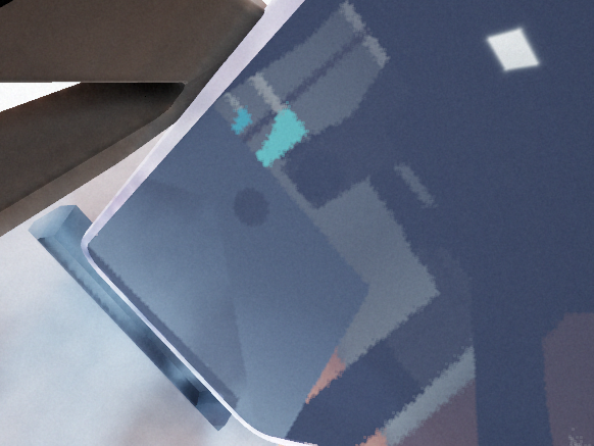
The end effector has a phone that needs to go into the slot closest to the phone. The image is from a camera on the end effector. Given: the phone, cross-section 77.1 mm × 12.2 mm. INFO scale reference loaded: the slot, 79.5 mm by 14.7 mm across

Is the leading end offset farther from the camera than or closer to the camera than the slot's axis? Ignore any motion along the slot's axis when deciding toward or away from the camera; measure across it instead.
farther
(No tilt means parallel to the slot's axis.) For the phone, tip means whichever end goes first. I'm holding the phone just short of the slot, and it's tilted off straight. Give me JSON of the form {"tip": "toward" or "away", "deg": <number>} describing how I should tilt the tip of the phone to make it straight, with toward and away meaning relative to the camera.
{"tip": "toward", "deg": 6}
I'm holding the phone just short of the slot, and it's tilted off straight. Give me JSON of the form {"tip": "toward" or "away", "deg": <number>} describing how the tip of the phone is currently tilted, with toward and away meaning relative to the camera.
{"tip": "away", "deg": 6}
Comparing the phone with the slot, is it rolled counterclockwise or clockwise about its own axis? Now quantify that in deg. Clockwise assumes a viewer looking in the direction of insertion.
counterclockwise, 1°
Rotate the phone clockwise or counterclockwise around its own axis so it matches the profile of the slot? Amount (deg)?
clockwise, 1°
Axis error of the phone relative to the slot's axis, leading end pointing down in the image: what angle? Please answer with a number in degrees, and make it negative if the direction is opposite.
-4
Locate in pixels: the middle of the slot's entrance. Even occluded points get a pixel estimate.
[145, 316]
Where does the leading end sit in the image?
[181, 332]
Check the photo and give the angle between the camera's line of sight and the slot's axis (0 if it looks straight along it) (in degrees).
25°
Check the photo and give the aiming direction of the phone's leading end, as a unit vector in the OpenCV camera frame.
[-0.57, 0.33, 0.75]
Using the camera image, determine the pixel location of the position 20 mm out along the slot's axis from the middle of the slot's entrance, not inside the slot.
[177, 300]
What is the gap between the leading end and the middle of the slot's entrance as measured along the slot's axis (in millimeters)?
4 mm
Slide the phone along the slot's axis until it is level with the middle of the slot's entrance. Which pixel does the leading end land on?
[174, 335]
